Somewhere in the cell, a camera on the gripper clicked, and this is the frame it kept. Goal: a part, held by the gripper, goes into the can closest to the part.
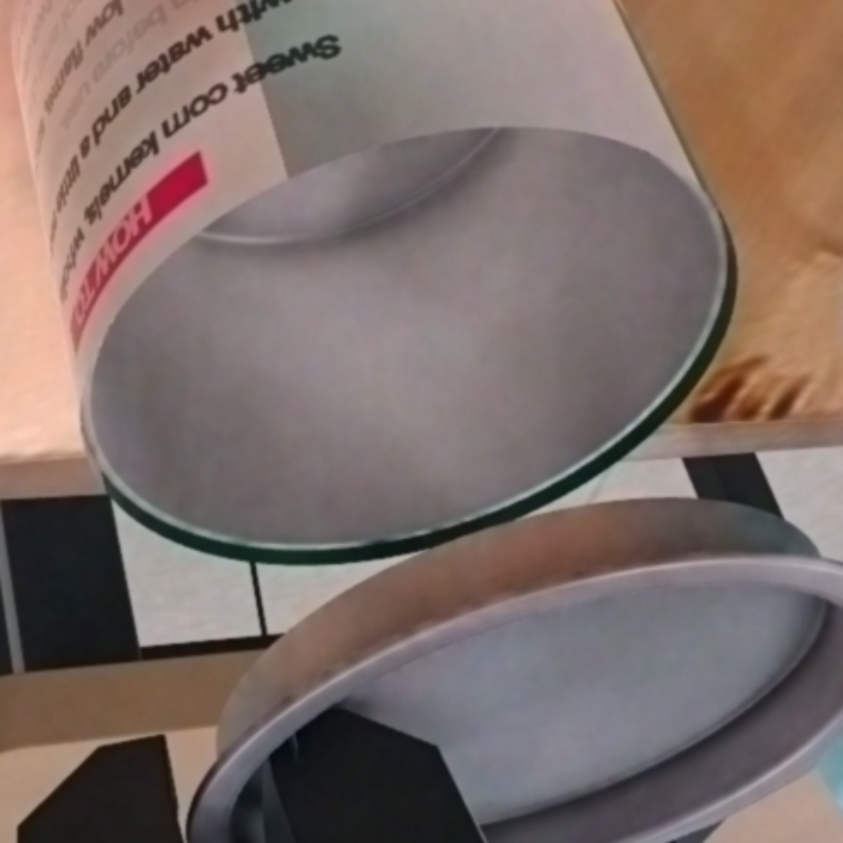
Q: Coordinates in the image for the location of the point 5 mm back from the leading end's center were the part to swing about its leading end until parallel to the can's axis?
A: (533, 731)
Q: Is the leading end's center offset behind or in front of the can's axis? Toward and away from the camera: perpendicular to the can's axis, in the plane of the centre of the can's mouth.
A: behind
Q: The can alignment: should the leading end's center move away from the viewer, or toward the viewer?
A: toward
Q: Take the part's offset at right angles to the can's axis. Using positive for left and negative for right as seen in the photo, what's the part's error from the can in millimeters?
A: -0.7 mm
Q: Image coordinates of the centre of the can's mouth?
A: (409, 368)
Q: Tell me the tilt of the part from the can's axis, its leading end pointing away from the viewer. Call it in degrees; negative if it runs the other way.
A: 1
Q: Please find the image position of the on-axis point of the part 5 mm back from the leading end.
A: (534, 730)
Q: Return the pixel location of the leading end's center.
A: (517, 682)
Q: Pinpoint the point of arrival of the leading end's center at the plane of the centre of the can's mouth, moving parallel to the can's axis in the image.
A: (424, 393)
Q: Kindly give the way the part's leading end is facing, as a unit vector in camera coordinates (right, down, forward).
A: [-0.23, -0.84, 0.49]
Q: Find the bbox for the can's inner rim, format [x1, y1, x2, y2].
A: [91, 122, 717, 545]
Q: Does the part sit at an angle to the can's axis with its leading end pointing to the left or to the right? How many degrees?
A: left, 1 degree
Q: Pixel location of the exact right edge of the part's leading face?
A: (827, 582)
